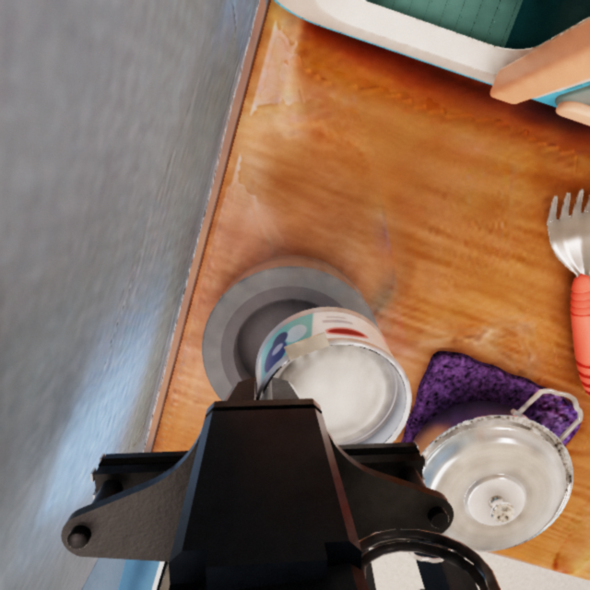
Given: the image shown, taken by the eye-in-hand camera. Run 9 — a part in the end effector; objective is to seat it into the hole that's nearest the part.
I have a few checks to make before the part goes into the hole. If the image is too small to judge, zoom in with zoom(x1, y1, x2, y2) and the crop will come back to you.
zoom(190, 180, 480, 470)
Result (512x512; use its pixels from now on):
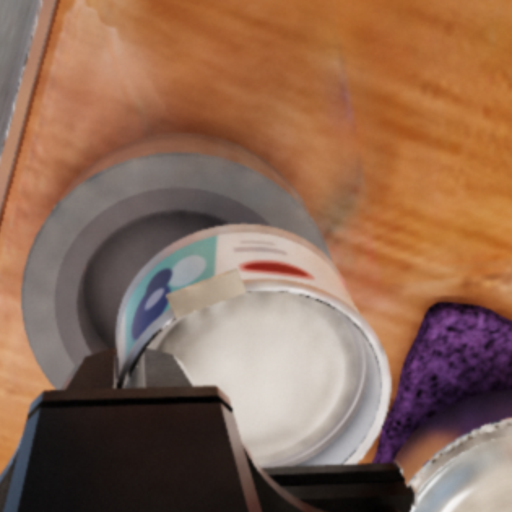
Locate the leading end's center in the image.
(235,330)
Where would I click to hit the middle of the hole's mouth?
(179,308)
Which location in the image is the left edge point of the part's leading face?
(116,339)
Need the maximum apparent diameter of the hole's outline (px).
204 px
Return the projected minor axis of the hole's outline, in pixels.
188 px
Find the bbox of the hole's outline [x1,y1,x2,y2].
[77, 210, 281, 399]
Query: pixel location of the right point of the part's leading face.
(351,322)
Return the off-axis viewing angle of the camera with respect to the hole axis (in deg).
24°
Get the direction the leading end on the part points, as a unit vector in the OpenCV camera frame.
[-0.08, -0.39, 0.92]
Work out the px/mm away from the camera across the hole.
2.8
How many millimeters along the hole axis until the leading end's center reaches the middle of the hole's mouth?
37.6 mm
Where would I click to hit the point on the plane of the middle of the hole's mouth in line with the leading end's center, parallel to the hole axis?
(229,280)
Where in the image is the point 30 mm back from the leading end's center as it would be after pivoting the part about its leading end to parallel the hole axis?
(241,386)
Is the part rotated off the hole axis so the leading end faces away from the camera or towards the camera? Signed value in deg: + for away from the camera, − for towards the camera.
-7
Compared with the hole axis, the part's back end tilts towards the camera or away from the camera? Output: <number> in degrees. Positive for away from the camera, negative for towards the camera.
7
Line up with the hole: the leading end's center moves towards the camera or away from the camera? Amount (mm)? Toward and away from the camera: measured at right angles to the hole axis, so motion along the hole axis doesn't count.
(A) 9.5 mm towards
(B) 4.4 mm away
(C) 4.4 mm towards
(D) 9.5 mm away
D
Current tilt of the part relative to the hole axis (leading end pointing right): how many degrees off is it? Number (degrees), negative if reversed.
-5
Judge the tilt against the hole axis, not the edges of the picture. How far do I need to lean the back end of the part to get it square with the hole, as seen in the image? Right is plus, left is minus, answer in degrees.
-5°
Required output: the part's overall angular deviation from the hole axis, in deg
9°
